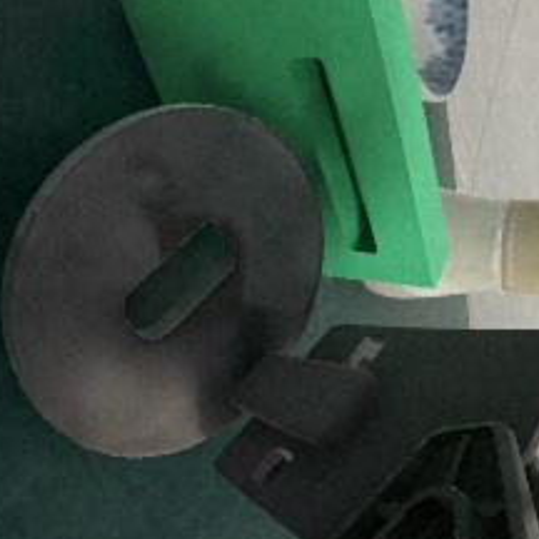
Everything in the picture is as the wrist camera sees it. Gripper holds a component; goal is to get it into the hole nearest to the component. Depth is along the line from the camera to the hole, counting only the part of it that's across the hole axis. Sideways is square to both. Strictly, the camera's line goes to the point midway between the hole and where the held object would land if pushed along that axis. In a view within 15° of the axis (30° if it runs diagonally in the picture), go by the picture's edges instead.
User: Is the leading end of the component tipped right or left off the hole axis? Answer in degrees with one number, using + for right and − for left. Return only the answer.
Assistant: 9
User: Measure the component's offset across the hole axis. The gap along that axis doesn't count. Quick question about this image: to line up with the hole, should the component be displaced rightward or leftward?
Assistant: It should be displaced rightward.
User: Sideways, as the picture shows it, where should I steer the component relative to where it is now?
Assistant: Further right
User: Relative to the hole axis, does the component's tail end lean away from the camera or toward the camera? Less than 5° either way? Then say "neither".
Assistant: Away
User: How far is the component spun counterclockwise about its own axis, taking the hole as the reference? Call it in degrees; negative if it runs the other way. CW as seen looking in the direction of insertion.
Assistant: -1
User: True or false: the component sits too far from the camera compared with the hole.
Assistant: True
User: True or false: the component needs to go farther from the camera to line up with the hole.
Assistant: False
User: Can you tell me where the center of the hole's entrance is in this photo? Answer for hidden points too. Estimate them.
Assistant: (337, 167)
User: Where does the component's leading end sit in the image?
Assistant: (307, 183)
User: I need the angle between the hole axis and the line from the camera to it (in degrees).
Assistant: 44°
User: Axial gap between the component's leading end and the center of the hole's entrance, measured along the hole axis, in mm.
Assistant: 3.3 mm
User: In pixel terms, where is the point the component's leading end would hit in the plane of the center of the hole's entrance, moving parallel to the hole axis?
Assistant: (313, 176)
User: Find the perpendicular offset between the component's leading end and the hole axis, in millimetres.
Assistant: 9.0 mm
